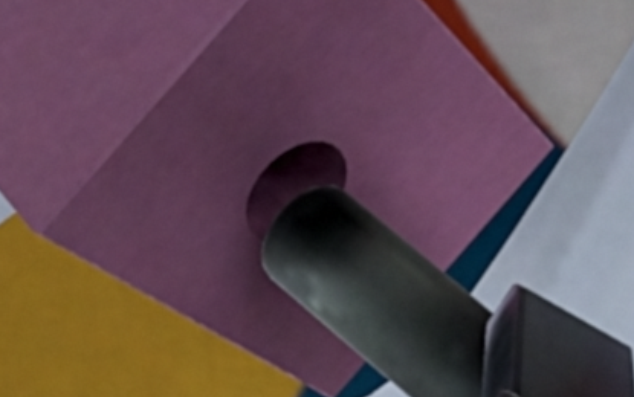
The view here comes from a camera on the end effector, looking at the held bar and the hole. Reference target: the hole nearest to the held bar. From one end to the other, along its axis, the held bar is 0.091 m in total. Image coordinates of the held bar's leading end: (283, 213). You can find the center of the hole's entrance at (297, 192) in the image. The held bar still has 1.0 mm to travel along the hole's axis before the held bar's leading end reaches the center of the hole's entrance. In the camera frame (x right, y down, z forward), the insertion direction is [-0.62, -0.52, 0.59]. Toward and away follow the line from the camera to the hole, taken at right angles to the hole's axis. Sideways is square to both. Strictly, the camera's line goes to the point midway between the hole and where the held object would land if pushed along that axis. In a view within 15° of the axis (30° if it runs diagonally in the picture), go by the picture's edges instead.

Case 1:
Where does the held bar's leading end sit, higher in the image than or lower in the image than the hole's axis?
Lower

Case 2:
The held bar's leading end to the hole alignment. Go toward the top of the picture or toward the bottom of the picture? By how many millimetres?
3.3 mm up

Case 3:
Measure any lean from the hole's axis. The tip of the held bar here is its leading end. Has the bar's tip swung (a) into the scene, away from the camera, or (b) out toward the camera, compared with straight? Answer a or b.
b

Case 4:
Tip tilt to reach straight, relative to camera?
20° away from the camera.

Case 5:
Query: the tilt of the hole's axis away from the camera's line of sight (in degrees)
51

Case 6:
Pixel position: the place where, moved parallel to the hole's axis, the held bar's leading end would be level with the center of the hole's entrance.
(279, 209)

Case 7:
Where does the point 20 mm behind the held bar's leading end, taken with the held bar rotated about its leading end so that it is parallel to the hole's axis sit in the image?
(370, 298)

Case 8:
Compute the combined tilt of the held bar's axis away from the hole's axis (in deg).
21
